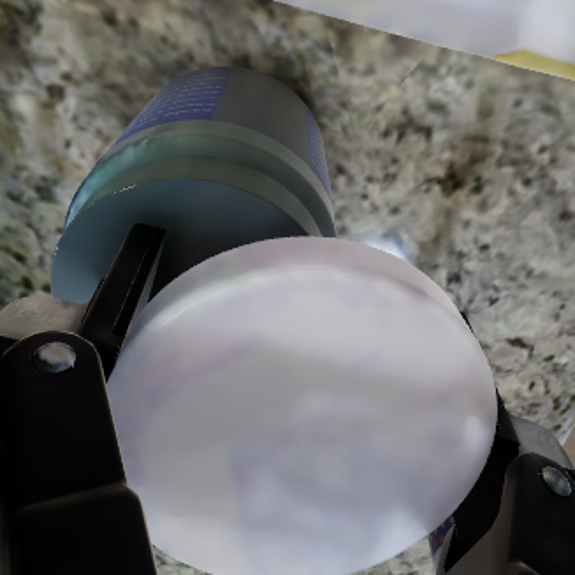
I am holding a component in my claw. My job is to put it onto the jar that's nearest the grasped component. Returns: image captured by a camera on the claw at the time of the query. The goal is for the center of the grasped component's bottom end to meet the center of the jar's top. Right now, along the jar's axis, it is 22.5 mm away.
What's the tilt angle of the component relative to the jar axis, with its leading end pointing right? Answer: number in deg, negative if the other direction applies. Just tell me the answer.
-2

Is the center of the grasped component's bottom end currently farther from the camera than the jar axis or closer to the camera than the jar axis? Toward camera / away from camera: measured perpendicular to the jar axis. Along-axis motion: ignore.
Farther

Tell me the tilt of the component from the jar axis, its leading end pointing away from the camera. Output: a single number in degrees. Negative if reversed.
10

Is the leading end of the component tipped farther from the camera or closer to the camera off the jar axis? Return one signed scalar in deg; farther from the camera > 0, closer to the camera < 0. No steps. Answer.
10

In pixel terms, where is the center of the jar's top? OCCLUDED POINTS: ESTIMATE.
(193, 301)

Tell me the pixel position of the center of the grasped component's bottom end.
(299, 399)

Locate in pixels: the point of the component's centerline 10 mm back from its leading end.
(302, 440)

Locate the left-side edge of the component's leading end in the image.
(109, 388)

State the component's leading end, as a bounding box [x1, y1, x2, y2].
[111, 234, 473, 531]

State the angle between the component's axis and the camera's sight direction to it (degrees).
40

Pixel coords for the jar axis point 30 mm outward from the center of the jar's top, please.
(160, 418)

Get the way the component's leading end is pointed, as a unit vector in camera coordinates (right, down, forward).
[-0.11, -0.33, 0.94]

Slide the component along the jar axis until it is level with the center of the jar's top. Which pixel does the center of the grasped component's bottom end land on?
(299, 318)
